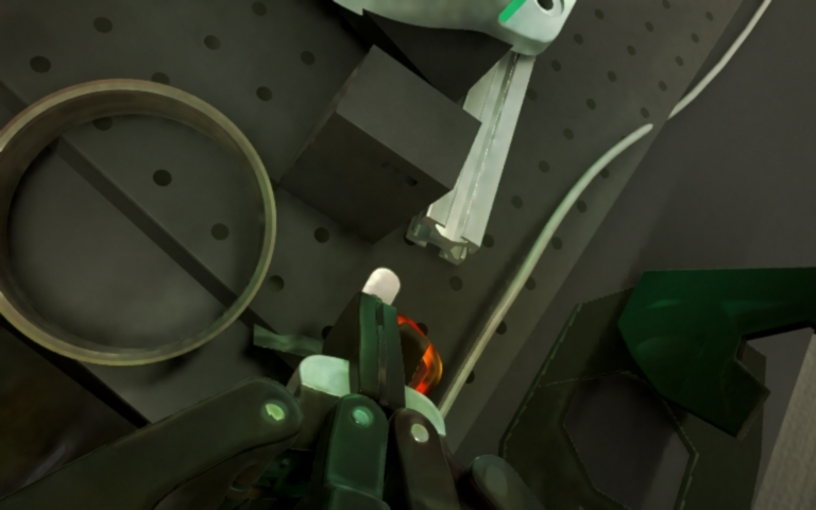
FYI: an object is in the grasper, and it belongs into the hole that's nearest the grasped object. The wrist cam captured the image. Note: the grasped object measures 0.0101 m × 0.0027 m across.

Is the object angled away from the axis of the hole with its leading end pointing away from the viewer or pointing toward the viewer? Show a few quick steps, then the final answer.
If it were straight, the object would be seen about 65° from end-on
It's seen about 74° from end-on
Its back end leans 74 - 65 = 9° away from the viewer, so its leading end points toward the viewer
So: toward
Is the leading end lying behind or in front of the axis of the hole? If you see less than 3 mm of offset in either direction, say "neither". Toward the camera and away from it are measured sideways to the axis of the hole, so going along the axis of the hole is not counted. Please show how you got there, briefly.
Leading end at (390, 270), hole at (399, 174)
Gap along the axis ≈ 30.3 mm
Pushed straight in, it lands at (428, 188)
Its miss has a component of 0.0 px away from the viewer
Scale that way ≈ 1.79 px/mm
Offset = 0.0 / 1.79 = 0.0 mm
So: neither
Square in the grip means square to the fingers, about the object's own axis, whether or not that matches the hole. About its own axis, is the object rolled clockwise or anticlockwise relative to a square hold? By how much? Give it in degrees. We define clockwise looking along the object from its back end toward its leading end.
8° anticlockwise
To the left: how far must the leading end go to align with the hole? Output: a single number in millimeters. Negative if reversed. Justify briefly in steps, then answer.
Leading end at (390, 270), hole at (399, 174)
Gap along the axis ≈ 30.3 mm
Pushed straight in, it lands at (428, 188)
Its miss has a component of 32.4 px to the right
Scale that way ≈ 3.31 px/mm
Offset = 32.4 / 3.31 = 9.8 mm
So: 9.8
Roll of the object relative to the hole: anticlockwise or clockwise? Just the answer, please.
anticlockwise
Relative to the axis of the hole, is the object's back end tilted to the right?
no
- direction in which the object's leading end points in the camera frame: [0.47, -0.83, 0.30]
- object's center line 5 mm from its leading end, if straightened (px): (384, 285)
